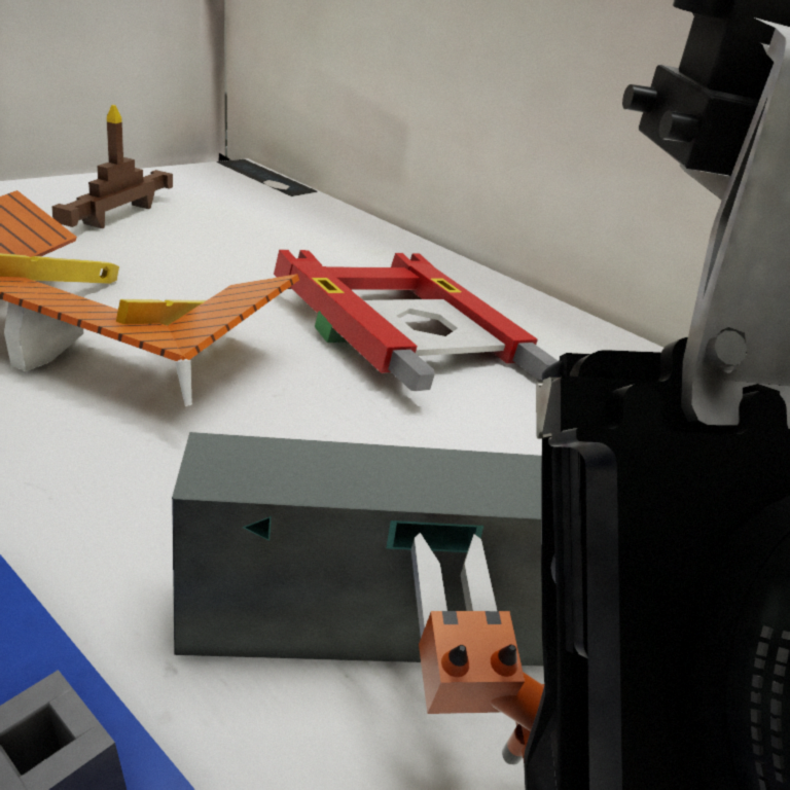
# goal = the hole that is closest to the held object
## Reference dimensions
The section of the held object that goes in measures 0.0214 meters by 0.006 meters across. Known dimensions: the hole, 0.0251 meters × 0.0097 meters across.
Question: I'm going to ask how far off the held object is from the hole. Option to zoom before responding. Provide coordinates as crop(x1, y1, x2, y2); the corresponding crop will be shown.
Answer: crop(210, 450, 550, 790)
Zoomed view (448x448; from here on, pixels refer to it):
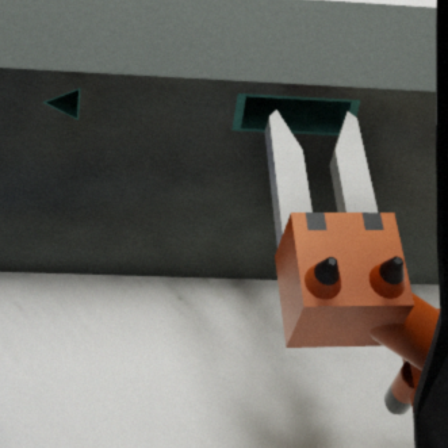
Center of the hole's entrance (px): [295, 115]
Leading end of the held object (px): [309, 117]
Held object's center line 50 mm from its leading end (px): [343, 324]
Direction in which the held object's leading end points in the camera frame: [-0.09, -0.70, 0.71]
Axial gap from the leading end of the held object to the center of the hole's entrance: 1.3 mm
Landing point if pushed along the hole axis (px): [309, 114]
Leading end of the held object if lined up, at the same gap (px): [296, 118]

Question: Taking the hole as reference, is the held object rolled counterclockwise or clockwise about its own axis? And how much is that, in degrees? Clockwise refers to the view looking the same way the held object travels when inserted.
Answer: Clockwise, 1°

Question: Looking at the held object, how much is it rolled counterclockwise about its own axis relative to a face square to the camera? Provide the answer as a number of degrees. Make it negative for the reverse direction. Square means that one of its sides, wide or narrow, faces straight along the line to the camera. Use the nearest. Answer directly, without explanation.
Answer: -17

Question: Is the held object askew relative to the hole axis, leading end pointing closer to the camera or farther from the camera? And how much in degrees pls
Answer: Closer, 14°
